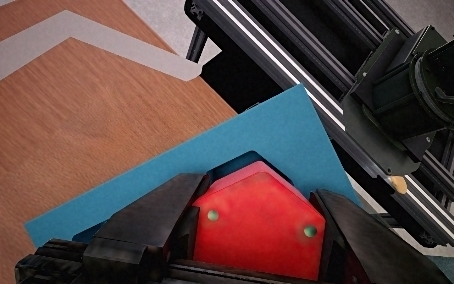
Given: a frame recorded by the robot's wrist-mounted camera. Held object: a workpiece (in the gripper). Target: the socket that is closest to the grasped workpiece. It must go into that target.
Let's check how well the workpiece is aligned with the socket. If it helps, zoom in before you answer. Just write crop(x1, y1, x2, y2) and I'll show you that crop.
crop(120, 74, 330, 284)
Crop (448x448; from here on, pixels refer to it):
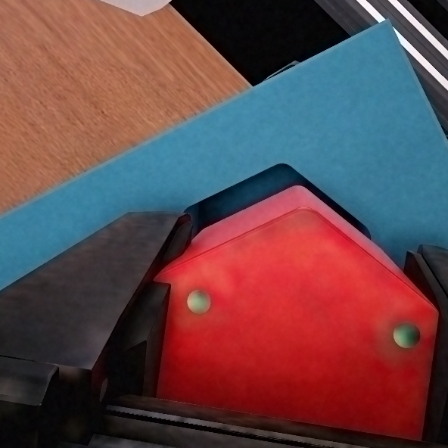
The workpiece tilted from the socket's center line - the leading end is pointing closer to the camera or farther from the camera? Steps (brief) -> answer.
Leading end at (288,293)
30 mm back along its center line: (288,351)
If it were straight, that would be at (288,370)
The difference has a component of 18.7 px closer to the camera
At about 6.48 px/mm, that's 18.7 / 6.48 = 2.9 mm
Its back end leans asin(2.9 / 30) = 6° that way, so its leading end points farther from the camera
Answer: farther
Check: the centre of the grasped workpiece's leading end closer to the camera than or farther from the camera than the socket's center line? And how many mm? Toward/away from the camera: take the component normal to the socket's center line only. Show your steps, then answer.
Leading end at (288,293), socket at (272,272)
Gap along the axis ≈ 6.1 mm
Pushed straight in, it lands at (288,283)
Its miss has a component of 10.2 px farther from the camera
Scale that way ≈ 4.48 px/mm
Offset = 10.2 / 4.48 = 2.3 mm
Answer: farther, 2.3 mm
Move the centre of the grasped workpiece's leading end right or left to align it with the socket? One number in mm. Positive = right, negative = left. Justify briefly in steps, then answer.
Leading end at (288,293), socket at (272,272)
Gap along the axis ≈ 6.1 mm
Pushed straight in, it lands at (288,283)
Its miss has a component of 15.5 px right
Scale that way ≈ 4.65 px/mm
Offset = 15.5 / 4.65 = 3.3 mm
Answer: -3.3
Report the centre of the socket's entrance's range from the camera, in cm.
11.6 cm
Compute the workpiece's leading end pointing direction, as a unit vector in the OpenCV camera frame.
[0.11, 0.00, 0.99]
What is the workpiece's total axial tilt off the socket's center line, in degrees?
6°
